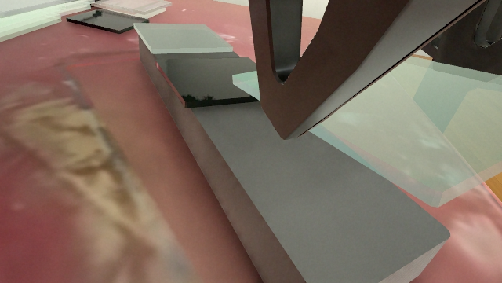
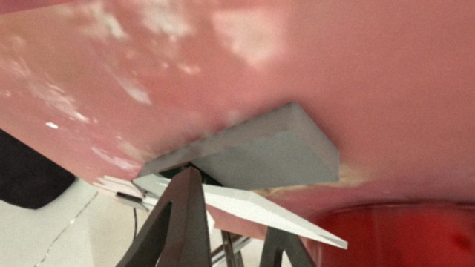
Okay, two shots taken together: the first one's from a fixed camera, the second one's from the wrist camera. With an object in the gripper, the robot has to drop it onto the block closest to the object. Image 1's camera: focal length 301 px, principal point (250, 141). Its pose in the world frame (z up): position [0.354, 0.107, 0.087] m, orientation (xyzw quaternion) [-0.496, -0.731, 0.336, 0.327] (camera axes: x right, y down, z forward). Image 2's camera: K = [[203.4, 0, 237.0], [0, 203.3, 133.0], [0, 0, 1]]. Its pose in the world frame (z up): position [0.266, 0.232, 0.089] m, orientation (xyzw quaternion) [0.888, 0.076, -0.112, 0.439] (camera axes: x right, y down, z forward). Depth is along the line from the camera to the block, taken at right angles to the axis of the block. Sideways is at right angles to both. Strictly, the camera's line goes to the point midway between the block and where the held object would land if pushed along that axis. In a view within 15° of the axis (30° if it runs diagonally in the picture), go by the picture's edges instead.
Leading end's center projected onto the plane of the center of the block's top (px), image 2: (257, 155)
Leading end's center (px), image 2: (244, 207)
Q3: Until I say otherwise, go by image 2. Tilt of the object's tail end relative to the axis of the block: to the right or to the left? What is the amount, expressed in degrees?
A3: 3° left
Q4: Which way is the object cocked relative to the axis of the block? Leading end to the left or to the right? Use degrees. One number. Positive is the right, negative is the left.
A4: +3
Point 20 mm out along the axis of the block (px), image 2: (247, 197)
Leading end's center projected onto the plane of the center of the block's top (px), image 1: (353, 178)
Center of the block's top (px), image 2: (254, 169)
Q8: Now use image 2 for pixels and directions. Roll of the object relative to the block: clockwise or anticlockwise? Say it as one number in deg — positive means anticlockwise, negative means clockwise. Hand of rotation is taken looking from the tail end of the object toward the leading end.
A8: -1
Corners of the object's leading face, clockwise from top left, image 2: (158, 177), (255, 191), (347, 242), (240, 213)
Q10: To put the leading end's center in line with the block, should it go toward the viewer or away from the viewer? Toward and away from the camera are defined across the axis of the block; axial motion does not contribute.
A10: Away
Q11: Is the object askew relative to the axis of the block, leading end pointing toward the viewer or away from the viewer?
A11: Toward
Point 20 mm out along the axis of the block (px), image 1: (315, 114)
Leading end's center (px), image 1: (390, 95)
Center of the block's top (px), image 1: (300, 162)
